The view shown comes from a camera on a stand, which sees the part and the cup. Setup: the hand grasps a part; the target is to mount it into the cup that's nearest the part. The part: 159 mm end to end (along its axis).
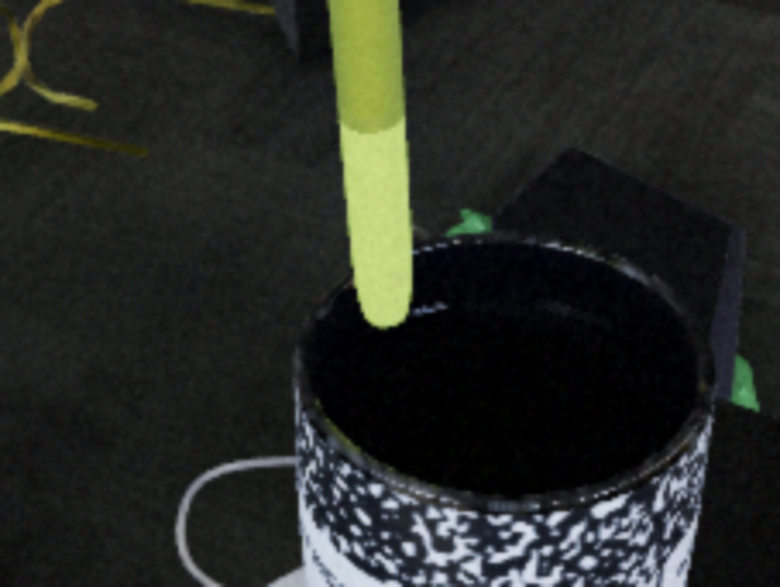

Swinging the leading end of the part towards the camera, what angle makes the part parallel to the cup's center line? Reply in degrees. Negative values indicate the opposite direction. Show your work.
If it were straight, the part would be seen about 51° from end-on
It's seen about 48° from end-on
Its top leans 51 - 48 = 3° nearer to the camera, so its leading end points further from the camera
Final answer: 3
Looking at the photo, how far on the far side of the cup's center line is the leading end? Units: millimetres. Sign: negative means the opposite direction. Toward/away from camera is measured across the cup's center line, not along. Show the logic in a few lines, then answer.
Leading end at (386,314), cup at (503,353)
Gap along the axis ≈ 3.0 mm
Pushed straight in, it lands at (386,325)
Its miss has a component of 25.1 px further from the camera
Scale that way ≈ 3.08 px/mm
Offset = 25.1 / 3.08 = 8.1 mm
Final answer: 8.1
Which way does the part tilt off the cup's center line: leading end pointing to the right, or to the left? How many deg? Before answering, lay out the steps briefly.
Leading end at (386,314)
50 mm back along its center line: (371,118)
If it were straight, that would be at (384,110)
The difference has a component of 12.0 px to the left
At about 5.27 px/mm, that's 12.0 / 5.27 = 2.3 mm
Its top leans asin(2.3 / 50) = 3° that way, so its leading end points to the right
Final answer: 3° right
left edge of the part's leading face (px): (363,315)
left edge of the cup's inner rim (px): (307,349)
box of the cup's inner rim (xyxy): [309, 238, 700, 492]
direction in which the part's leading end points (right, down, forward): [0.06, 0.75, 0.65]
